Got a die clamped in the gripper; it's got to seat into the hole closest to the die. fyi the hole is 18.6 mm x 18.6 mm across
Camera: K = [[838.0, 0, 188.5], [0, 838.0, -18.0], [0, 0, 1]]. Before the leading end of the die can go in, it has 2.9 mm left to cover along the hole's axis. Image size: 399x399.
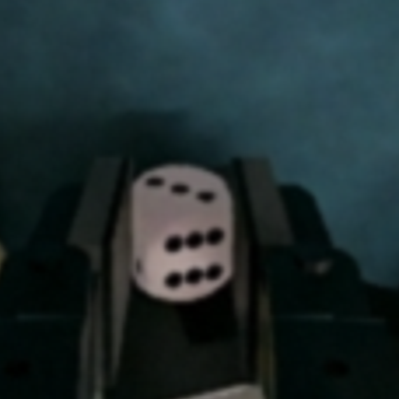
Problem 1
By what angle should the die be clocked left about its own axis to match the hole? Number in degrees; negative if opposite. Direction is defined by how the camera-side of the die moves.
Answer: +2
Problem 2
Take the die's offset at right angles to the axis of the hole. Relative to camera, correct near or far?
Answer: Near
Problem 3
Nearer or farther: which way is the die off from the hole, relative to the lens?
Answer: Farther
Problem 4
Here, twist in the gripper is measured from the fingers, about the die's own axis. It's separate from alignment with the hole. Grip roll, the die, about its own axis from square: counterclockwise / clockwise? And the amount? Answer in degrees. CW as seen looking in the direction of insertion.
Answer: 18° counterclockwise
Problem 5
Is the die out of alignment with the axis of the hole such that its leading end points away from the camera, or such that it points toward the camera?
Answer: toward
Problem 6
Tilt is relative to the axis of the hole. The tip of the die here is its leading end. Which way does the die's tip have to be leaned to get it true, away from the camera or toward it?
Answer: Away
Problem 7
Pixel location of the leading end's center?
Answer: (179, 271)
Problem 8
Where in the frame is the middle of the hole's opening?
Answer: (223, 296)
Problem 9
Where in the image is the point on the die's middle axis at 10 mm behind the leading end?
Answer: (179, 225)
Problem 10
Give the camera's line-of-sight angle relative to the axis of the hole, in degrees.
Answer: 43
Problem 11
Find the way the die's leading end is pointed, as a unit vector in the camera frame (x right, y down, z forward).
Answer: [-0.01, 0.95, 0.30]
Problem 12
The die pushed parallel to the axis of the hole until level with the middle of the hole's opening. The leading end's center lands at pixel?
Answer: (179, 282)
